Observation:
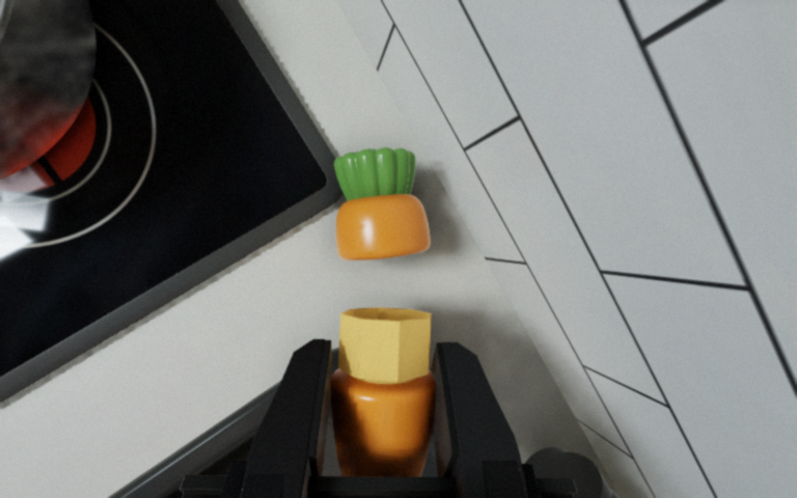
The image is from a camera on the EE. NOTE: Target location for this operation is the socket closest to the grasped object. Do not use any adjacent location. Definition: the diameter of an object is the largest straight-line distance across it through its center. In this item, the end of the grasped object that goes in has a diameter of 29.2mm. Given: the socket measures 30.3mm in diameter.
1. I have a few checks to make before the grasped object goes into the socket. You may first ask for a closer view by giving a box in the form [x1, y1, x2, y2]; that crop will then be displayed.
[140, 128, 510, 498]
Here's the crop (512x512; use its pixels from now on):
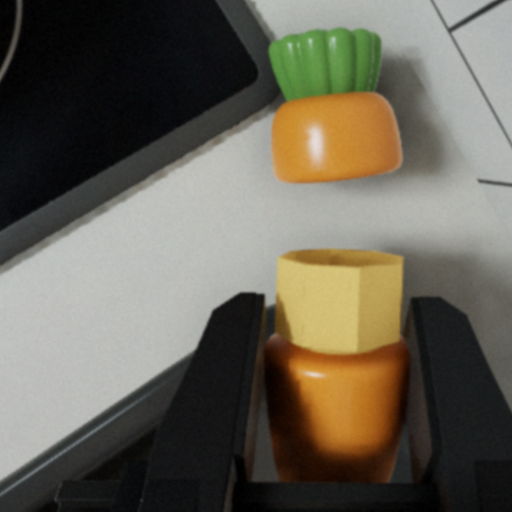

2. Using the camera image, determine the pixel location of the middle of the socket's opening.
[339, 175]

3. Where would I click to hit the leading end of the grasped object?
[342, 256]

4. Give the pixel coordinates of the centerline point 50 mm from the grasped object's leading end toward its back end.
[334, 464]

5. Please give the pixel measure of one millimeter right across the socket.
3.5

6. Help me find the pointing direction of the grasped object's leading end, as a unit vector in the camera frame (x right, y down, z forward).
[0.04, -1.00, 0.03]

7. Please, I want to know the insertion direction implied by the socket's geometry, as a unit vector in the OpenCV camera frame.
[-0.11, -0.99, -0.07]

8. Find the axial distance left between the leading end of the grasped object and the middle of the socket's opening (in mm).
18.0 mm

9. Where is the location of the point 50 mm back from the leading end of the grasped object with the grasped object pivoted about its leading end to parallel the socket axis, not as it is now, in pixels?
[364, 451]

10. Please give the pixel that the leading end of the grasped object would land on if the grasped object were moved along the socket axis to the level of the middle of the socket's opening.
[334, 183]

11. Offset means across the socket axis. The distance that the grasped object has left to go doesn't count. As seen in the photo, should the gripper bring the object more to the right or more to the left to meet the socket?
It should bring it more to the right.

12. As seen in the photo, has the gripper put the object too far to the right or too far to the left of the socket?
It has put it too far to the left.

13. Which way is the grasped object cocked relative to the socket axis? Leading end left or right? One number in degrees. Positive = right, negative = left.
9

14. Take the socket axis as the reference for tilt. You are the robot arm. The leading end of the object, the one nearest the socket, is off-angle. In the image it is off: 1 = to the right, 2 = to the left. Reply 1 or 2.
1

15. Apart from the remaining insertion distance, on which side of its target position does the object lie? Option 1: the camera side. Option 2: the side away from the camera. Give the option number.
1

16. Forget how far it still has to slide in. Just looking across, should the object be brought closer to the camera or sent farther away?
farther away

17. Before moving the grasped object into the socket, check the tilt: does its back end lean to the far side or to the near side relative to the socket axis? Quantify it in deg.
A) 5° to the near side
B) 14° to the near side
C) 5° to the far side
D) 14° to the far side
A
